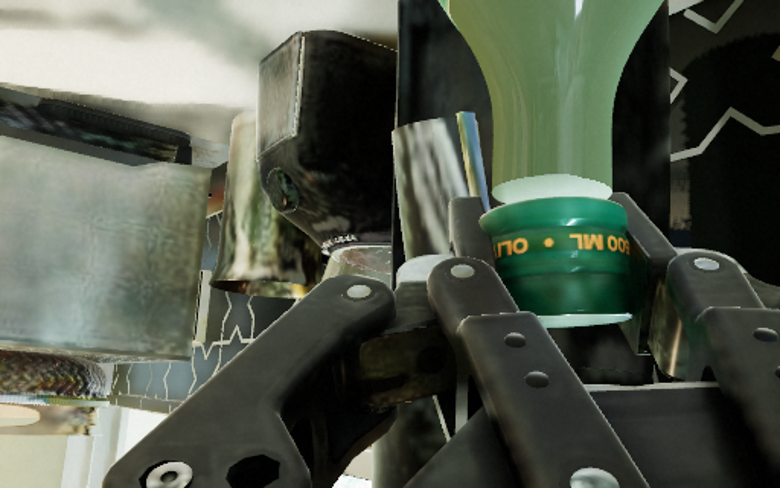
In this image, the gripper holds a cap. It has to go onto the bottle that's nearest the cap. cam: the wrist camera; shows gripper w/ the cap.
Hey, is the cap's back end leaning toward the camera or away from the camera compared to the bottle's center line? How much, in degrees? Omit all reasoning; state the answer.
2° away
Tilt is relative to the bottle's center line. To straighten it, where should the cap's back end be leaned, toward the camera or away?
It should be leaned toward the camera.
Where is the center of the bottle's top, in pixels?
(550, 193)
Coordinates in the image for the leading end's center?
(550, 213)
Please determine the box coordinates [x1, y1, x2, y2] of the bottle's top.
[491, 175, 611, 209]
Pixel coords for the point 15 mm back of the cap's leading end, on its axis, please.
(555, 283)
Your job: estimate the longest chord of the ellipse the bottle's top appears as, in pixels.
120
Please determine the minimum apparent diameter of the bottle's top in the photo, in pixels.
33
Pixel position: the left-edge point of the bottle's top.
(491, 194)
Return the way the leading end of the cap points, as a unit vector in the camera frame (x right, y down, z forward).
[-0.02, -0.98, 0.20]
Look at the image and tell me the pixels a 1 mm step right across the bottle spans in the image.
4.8
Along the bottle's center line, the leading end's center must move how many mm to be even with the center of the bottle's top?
4 mm
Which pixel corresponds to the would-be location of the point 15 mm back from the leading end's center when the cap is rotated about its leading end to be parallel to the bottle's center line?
(549, 282)
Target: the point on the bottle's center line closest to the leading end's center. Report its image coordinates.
(550, 213)
